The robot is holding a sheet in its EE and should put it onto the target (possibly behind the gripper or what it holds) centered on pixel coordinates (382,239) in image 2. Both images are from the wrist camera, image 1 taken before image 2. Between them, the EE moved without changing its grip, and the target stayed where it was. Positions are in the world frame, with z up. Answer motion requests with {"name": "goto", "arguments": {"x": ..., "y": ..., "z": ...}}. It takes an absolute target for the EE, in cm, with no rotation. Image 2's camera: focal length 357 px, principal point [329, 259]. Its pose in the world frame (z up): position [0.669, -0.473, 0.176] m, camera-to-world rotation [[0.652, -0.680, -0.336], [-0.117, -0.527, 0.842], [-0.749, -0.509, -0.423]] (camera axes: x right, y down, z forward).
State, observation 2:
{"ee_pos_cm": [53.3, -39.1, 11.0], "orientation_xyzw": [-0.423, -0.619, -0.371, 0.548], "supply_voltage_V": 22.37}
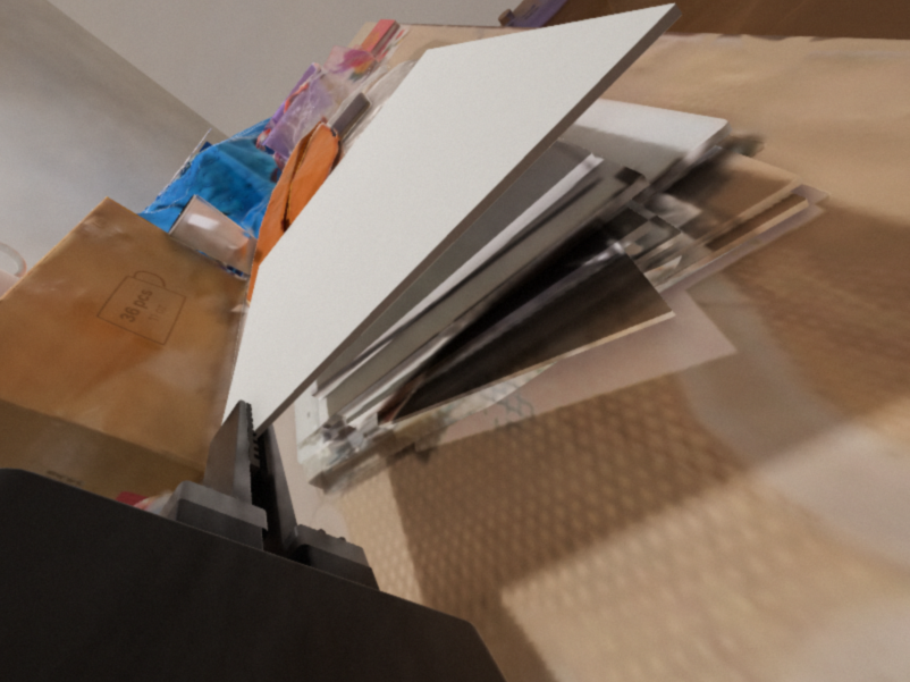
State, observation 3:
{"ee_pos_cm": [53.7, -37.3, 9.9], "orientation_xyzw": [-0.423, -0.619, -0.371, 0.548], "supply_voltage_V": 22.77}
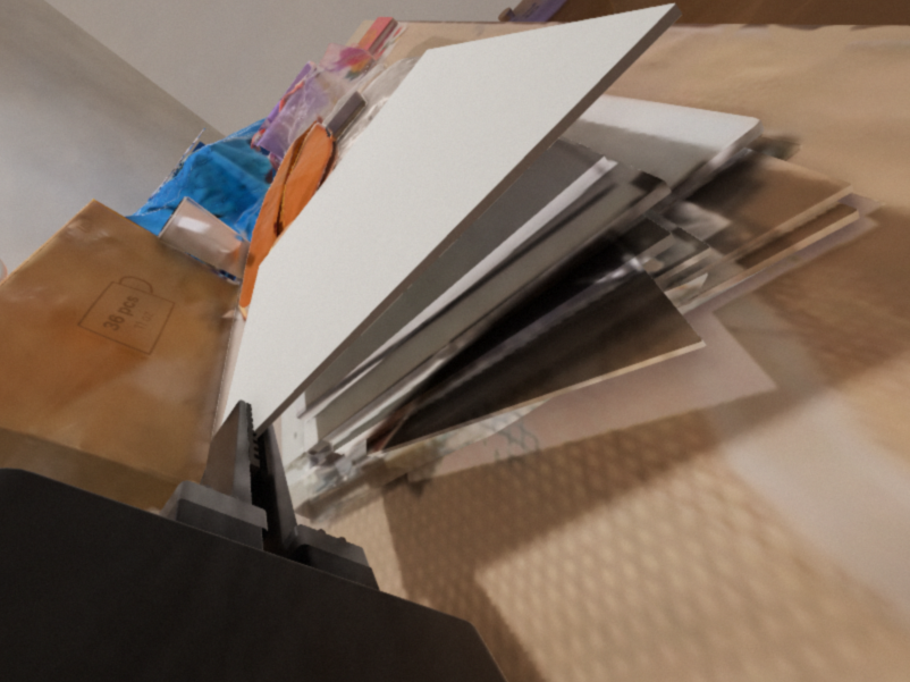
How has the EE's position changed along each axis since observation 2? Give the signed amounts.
[0.4, 1.8, -1.1]

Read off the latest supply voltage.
22.77 V
